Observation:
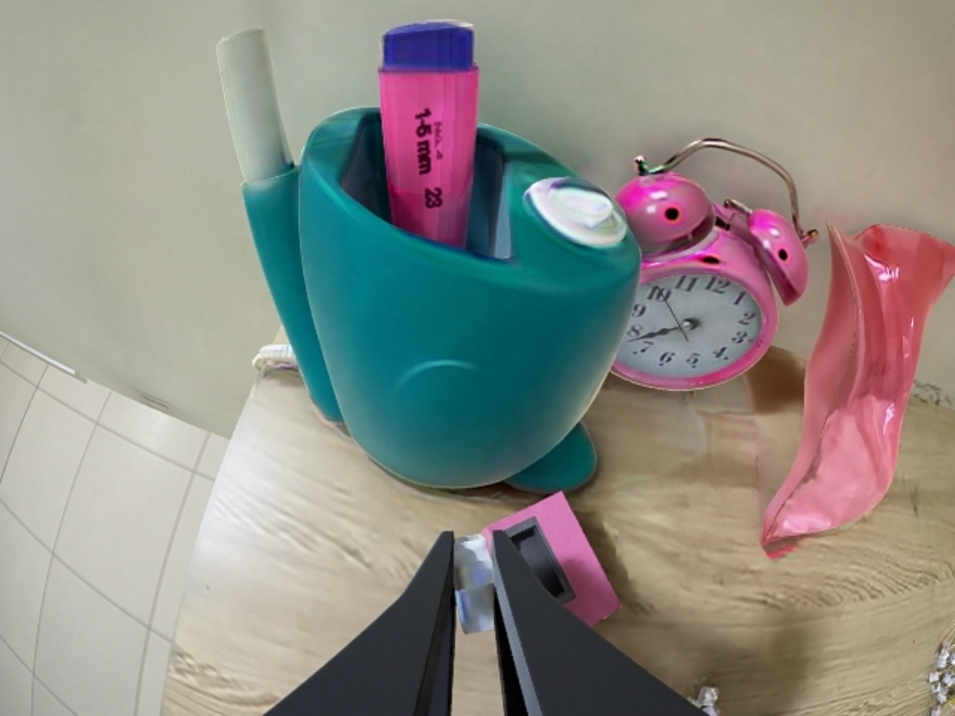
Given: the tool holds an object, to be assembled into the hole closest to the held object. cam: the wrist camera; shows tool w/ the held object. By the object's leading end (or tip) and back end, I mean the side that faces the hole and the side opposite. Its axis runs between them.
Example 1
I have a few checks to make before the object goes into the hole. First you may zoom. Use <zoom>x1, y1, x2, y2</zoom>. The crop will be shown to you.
<zoom>360, 356, 720, 716</zoom>
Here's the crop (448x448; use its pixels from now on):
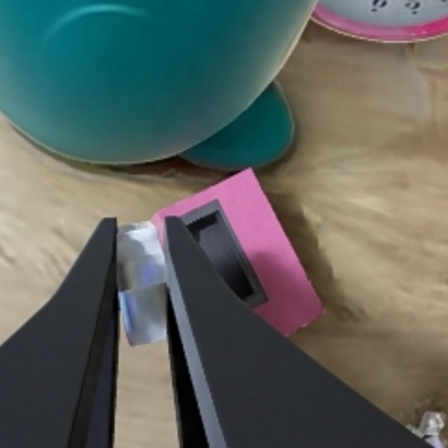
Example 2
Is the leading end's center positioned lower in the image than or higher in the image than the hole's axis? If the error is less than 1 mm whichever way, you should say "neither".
lower
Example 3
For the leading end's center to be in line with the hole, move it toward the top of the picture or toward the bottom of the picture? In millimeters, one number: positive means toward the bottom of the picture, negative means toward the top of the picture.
-4
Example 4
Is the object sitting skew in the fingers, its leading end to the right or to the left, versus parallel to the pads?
left
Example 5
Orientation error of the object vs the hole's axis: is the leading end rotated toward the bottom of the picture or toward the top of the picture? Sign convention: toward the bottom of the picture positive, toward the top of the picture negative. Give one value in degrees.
-17
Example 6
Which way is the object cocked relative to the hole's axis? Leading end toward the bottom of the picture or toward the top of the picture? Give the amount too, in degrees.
17° up
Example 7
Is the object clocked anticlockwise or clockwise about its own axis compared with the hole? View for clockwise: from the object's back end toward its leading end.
clockwise
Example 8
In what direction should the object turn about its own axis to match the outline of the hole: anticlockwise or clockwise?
anticlockwise
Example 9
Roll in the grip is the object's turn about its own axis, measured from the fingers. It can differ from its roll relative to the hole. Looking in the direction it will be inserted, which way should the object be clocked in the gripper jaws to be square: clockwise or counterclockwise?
Clockwise
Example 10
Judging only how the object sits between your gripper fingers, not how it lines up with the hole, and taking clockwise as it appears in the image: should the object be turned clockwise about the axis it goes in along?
Yes
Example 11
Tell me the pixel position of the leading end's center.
[138, 279]
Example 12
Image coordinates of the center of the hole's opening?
[221, 260]
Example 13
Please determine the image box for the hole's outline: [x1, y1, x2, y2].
[182, 209, 260, 312]
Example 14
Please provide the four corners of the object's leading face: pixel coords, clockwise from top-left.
[104, 228], [151, 220], [170, 326], [125, 335]
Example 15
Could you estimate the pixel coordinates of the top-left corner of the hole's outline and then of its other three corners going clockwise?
[182, 226], [218, 209], [260, 293], [225, 312]
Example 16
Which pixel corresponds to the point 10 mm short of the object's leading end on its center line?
[145, 294]
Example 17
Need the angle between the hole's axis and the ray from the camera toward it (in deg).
12
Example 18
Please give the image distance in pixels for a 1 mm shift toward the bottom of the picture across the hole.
3.5
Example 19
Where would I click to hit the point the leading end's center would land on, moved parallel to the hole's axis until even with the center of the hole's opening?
[132, 277]
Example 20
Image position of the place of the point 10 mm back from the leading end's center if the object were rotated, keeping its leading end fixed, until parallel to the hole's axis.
[141, 280]
